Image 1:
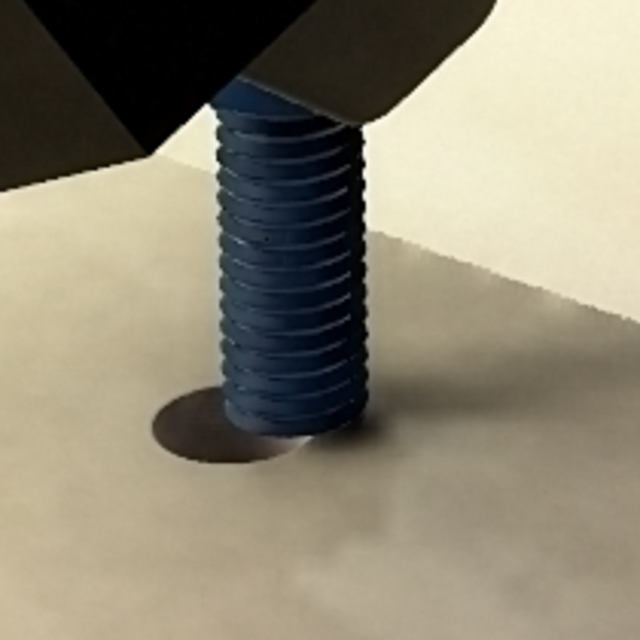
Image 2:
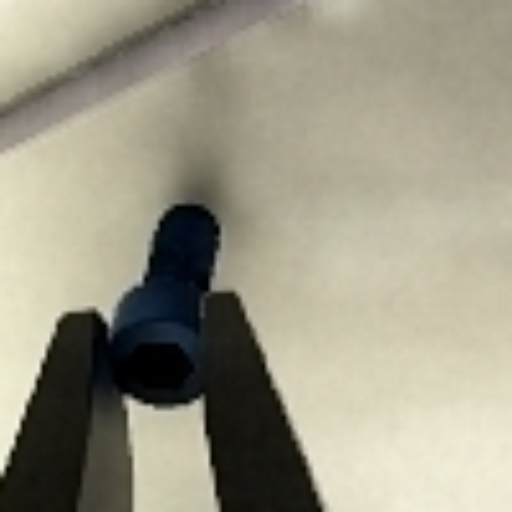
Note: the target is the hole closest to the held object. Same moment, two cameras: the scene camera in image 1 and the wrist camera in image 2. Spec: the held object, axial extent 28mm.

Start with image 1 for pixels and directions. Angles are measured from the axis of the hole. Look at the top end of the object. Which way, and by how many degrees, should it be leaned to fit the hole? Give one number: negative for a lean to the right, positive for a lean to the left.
+2°
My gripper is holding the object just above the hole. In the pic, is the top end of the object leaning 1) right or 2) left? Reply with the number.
1
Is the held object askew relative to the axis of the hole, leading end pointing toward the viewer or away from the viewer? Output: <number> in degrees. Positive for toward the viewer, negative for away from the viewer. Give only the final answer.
1
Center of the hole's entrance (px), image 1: (235, 421)
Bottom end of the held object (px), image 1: (295, 404)
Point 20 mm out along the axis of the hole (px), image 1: (216, 95)
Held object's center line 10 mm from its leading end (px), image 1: (292, 241)
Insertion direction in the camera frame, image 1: [0.03, 0.91, 0.42]
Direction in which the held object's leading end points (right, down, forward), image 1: [0.00, 0.91, 0.40]
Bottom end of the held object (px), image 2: (189, 229)
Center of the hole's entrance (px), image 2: (185, 247)
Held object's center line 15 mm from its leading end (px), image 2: (174, 296)
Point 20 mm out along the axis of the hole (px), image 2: (166, 343)
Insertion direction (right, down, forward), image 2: [0.10, -0.57, 0.82]
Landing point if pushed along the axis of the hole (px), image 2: (189, 226)
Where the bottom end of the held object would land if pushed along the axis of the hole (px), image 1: (296, 415)
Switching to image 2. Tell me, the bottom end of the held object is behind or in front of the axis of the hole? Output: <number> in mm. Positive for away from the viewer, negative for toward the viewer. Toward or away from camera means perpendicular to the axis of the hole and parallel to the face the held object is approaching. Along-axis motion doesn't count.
-3.4
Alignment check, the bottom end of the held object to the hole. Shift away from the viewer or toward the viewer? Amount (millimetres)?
3.4 mm away
